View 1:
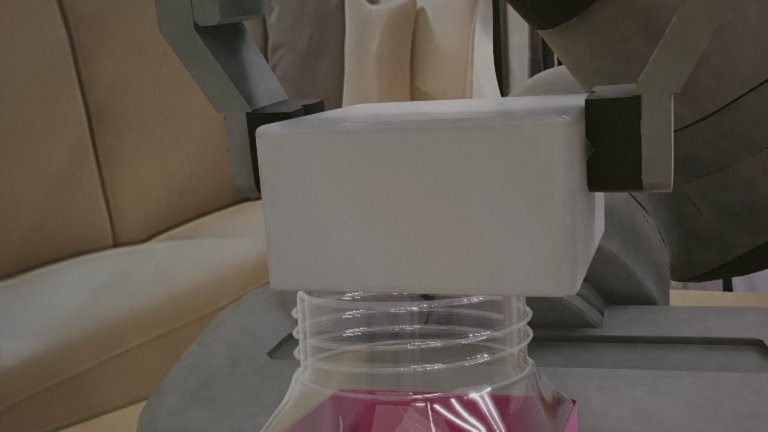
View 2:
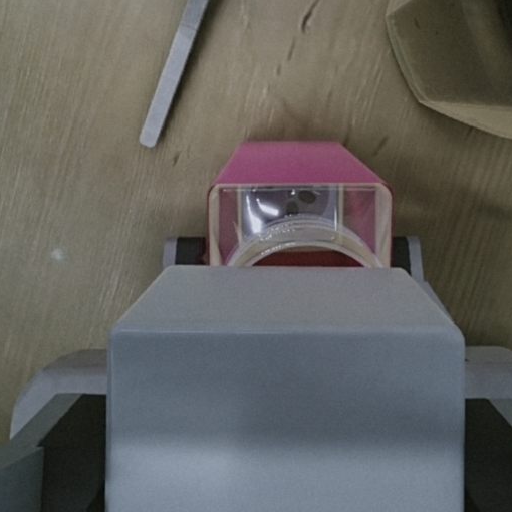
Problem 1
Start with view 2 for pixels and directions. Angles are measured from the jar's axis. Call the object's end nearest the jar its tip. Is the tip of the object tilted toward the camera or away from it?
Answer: away

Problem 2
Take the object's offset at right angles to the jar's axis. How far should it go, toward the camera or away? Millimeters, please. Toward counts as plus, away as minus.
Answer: +11.2 mm

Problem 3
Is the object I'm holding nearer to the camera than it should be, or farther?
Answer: It's farther than it should be.

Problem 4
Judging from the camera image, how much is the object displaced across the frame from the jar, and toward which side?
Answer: 6.1 mm toward the left

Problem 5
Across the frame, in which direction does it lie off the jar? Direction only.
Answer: left
